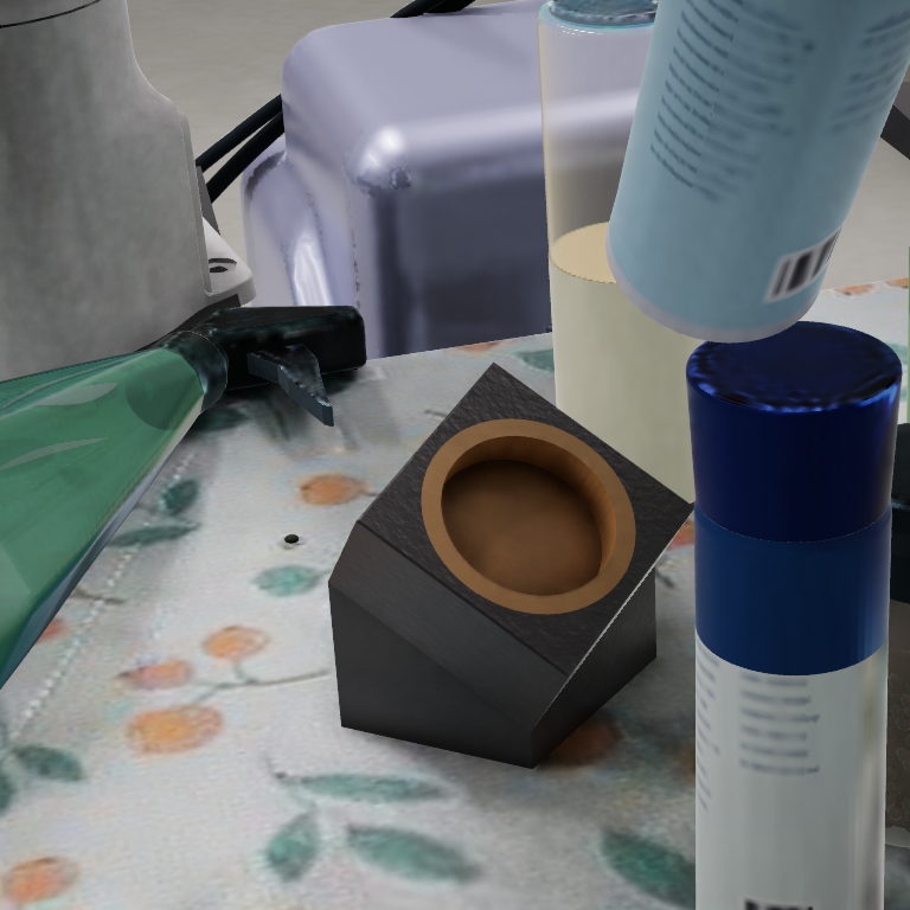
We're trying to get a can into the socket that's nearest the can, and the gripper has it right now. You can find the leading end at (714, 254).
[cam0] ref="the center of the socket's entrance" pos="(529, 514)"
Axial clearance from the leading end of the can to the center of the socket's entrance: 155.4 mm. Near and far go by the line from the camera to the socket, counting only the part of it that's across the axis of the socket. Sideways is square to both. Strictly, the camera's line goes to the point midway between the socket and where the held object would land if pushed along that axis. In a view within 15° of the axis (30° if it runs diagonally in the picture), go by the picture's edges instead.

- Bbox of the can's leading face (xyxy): [605, 170, 823, 343]
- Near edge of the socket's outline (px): (489, 580)
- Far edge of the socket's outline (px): (567, 450)
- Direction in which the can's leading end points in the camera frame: [-0.10, 0.56, 0.82]
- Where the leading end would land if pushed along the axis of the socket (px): (523, 571)
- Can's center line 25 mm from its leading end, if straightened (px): (753, 189)

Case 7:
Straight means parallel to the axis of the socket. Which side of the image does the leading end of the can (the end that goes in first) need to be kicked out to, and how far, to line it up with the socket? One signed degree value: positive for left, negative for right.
9°

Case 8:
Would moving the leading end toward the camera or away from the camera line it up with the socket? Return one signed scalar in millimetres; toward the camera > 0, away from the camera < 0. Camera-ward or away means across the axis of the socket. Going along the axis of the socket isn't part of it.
-17.8
